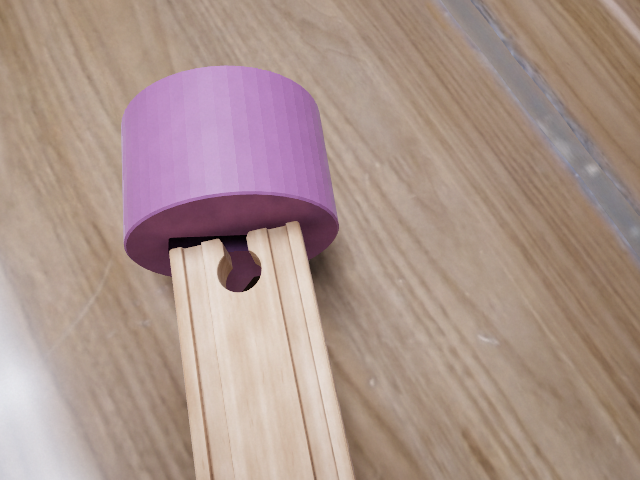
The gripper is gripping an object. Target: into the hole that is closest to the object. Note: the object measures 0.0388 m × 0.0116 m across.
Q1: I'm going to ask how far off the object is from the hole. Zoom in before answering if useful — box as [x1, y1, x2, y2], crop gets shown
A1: [30, 150, 360, 480]
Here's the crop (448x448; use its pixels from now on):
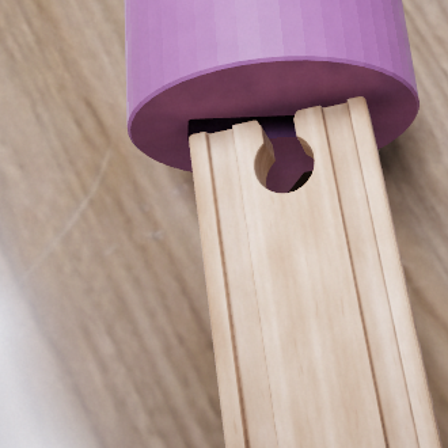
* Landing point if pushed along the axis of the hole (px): [280, 117]
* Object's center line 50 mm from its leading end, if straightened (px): [304, 356]
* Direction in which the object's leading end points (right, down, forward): [-0.21, -0.89, 0.40]
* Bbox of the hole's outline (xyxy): [187, 112, 368, 141]
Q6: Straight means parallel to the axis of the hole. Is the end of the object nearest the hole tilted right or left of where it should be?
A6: left
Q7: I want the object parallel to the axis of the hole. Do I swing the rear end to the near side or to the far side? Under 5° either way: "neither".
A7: neither
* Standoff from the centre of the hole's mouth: 1.6 mm
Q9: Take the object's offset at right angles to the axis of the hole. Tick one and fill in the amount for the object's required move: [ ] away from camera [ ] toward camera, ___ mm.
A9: Away from camera, 5.2 mm
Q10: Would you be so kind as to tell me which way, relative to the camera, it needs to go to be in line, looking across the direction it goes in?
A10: Away from the camera
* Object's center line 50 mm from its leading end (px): [320, 352]
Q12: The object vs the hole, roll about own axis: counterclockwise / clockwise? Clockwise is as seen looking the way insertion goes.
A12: Counterclockwise
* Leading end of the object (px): [281, 124]
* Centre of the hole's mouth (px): [278, 127]
